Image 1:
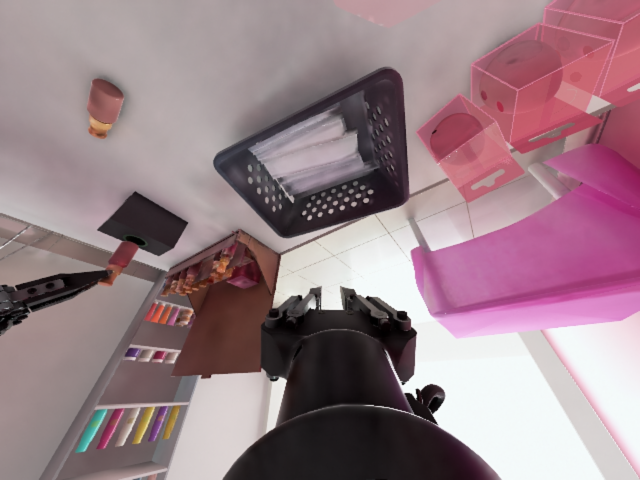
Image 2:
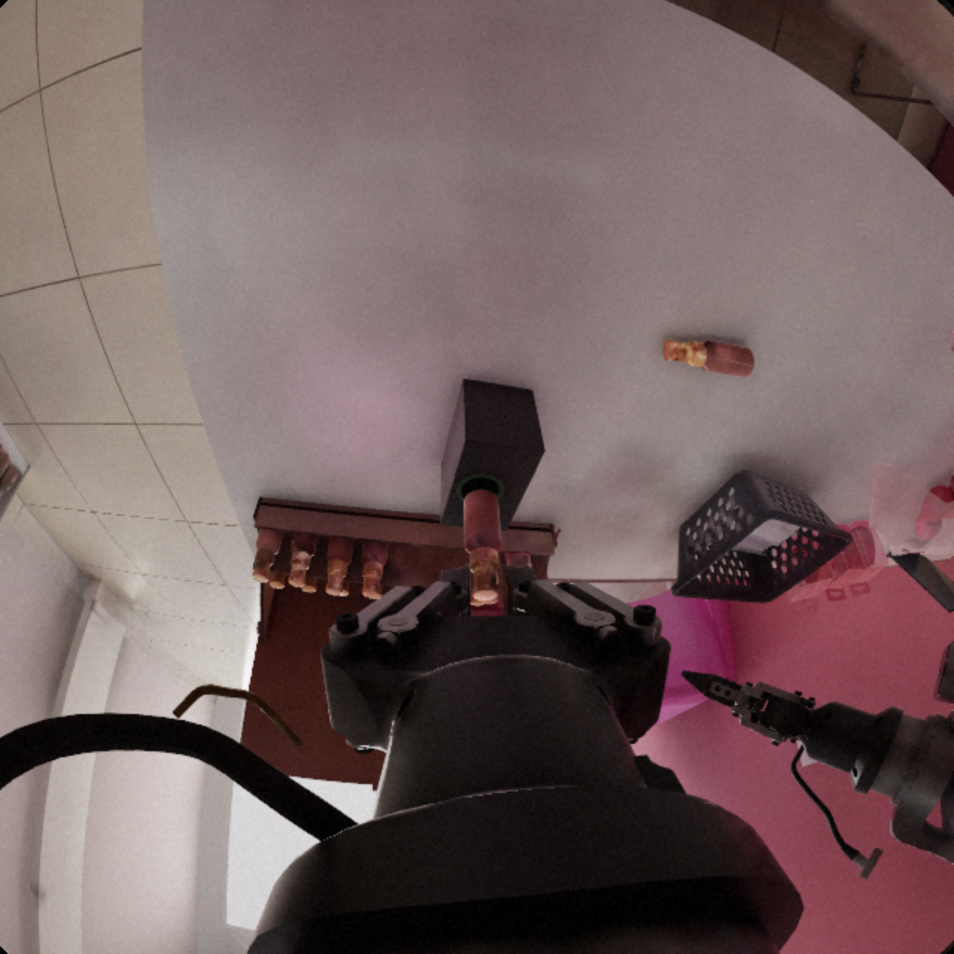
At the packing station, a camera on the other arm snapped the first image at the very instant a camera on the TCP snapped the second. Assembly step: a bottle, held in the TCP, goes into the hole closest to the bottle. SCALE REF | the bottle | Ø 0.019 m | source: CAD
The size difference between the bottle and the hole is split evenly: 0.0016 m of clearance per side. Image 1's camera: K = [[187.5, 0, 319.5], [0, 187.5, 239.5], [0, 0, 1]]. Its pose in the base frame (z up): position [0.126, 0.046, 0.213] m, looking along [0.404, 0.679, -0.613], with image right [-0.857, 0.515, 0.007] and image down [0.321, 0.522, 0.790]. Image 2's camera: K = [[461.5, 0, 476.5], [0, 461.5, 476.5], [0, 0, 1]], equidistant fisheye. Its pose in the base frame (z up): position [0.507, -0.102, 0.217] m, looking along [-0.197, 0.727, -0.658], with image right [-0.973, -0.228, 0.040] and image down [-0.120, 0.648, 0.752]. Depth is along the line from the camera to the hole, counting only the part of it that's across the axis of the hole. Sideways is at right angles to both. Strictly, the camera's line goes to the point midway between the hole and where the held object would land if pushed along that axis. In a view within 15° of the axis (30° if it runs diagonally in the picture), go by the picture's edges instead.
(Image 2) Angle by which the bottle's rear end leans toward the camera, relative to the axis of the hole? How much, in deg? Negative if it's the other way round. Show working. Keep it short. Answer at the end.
If it were straight, the bottle would be seen about 52° from end-on
It's seen about 54° from end-on
Its rear end leans 54 - 52 = 2° away from the camera, so its leading end points toward the camera
Answer: -2

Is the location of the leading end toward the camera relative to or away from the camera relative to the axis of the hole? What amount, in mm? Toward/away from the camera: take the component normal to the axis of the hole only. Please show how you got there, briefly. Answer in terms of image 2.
Image 2: leading end at (480, 498), hole at (480, 490)
Image 1: leading end at (130, 244), hole at (135, 240)
Let g be the gap along the axis, d the offset away from image 2's camera, and s the offset to the right in image 2
s ≈ 0.0 mm
In image 2 it looks 4.4 mm out along the axis: 0.77 g + 0.63 d = 4.4
In image 1 it looks -2.0 mm across the axis (right is positive): 0.99 d - 0.13 s = -2.0
Solving: g = 7.4 mm, d = -2.0 mm
Answer: 2.0 mm toward

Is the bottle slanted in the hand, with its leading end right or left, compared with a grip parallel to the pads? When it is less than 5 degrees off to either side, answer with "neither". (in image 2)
neither
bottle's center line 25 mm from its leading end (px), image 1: (119, 260)
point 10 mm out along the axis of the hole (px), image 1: (131, 246)
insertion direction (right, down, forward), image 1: [-0.01, -0.79, 0.61]
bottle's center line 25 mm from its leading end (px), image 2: (483, 537)
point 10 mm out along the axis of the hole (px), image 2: (481, 504)
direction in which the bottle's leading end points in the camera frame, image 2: [-0.04, -0.78, 0.62]
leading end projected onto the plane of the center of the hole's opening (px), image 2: (480, 488)
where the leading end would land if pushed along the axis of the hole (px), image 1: (133, 240)
